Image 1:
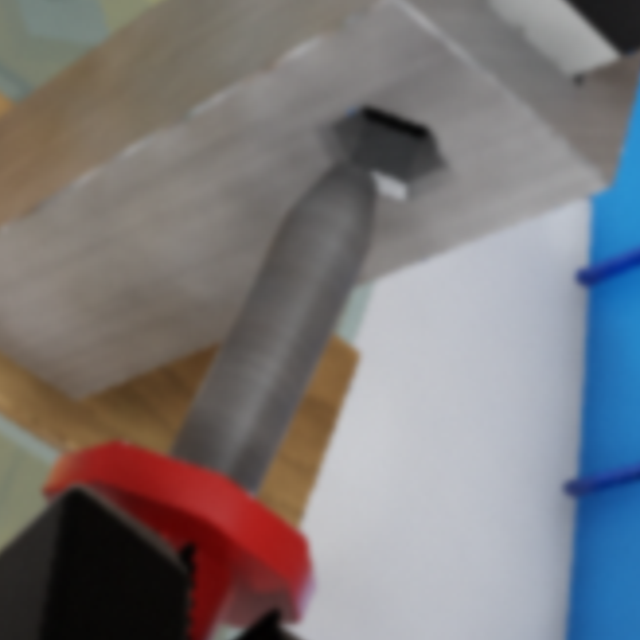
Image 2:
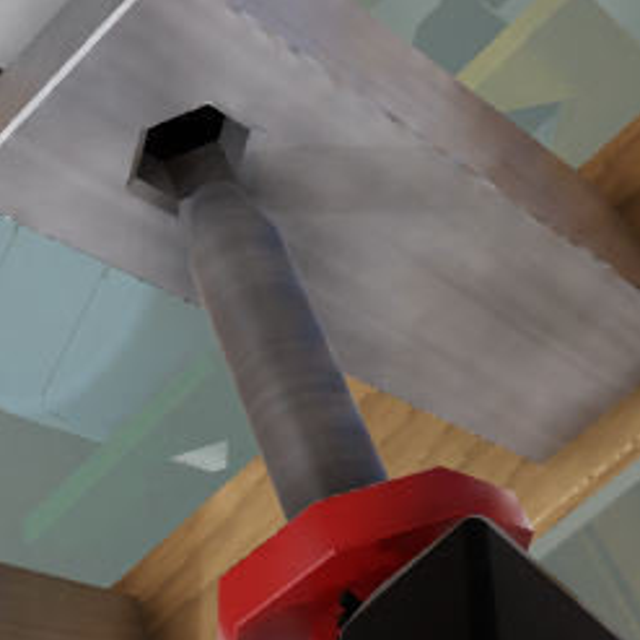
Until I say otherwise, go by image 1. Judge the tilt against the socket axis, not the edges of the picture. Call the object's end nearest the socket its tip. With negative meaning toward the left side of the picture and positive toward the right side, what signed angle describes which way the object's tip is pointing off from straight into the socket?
+4°
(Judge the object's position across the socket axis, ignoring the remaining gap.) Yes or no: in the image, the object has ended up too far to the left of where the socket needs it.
Yes
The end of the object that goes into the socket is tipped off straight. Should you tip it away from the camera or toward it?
away
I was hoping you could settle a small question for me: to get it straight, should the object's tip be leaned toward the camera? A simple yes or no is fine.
No
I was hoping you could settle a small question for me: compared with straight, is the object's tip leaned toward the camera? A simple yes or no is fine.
Yes
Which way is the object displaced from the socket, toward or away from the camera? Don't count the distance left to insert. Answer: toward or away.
away
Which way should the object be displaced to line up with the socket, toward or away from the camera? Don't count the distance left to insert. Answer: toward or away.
toward
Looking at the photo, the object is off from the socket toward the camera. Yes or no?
No
